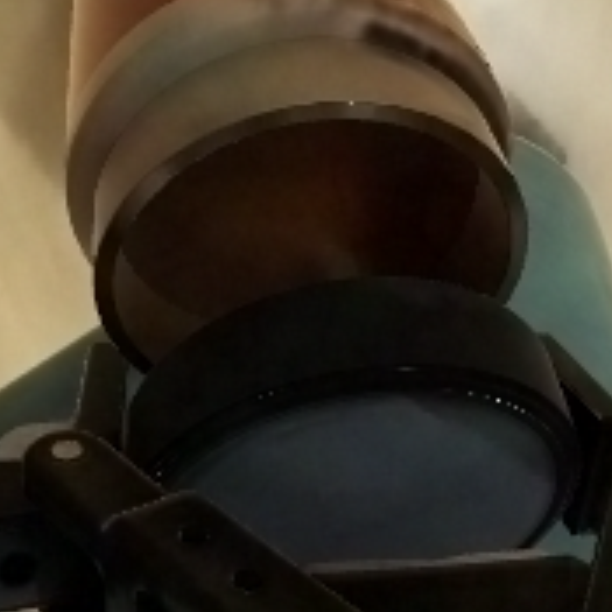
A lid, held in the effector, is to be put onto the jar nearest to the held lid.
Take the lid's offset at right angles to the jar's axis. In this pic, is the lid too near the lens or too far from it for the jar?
Too far
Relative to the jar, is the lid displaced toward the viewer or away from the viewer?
Away from the viewer
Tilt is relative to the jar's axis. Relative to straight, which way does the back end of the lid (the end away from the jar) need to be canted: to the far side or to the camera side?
Far side
